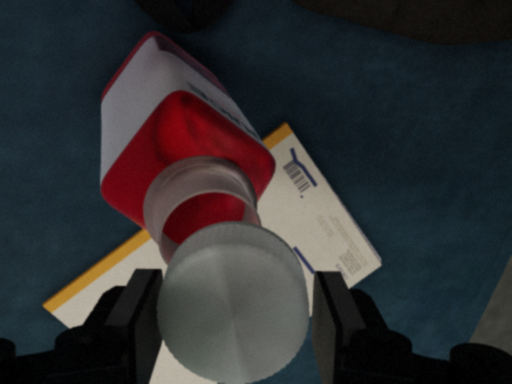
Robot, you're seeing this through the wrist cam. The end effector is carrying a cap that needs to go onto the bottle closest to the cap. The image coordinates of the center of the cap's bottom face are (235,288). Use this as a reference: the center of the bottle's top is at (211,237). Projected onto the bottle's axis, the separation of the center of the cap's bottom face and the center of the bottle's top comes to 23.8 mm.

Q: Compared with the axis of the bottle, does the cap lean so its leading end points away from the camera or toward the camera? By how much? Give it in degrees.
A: 15° away
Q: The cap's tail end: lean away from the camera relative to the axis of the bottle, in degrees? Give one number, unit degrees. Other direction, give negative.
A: -15
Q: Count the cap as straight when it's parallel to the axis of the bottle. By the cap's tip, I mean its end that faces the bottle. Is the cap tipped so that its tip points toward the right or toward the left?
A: Its tip points toward the right.
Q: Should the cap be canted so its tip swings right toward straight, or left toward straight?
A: Left
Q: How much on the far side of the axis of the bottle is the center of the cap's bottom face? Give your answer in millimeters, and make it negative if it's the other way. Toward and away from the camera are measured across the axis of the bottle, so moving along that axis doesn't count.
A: 4
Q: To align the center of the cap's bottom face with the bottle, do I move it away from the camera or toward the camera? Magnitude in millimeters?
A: 4 mm toward
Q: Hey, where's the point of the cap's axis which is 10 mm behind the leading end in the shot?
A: (234,303)
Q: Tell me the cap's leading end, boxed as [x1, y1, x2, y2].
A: [165, 220, 305, 351]
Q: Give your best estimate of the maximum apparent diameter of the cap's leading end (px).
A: 140
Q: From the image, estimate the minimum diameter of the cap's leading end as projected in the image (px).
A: 130
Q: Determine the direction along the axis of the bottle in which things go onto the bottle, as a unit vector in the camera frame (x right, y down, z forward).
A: [-0.25, -0.42, 0.87]
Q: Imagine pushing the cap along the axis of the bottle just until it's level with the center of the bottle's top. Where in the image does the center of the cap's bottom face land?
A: (220,246)
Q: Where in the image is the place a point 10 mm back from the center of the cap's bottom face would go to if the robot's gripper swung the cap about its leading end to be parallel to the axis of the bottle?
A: (243,309)
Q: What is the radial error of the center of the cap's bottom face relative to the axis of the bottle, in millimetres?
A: 5
